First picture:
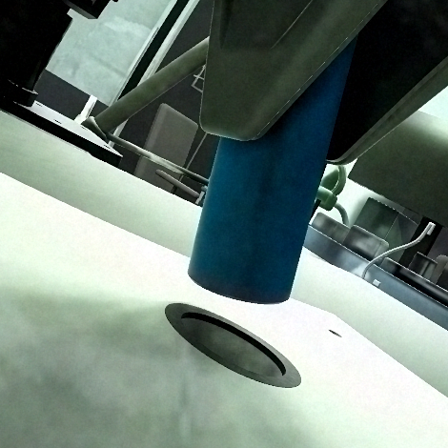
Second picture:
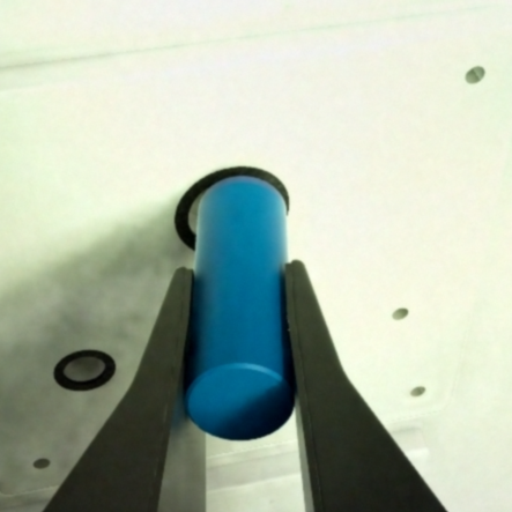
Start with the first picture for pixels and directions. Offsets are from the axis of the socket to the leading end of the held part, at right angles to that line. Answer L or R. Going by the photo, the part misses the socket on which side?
L
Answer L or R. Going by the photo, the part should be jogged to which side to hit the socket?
R
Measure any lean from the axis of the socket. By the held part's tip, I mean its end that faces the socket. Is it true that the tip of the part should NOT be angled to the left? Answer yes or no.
no
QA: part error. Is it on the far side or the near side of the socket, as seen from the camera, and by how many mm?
Far side, 5.0 mm
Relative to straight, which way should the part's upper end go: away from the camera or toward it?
Its upper end should go away from the camera.
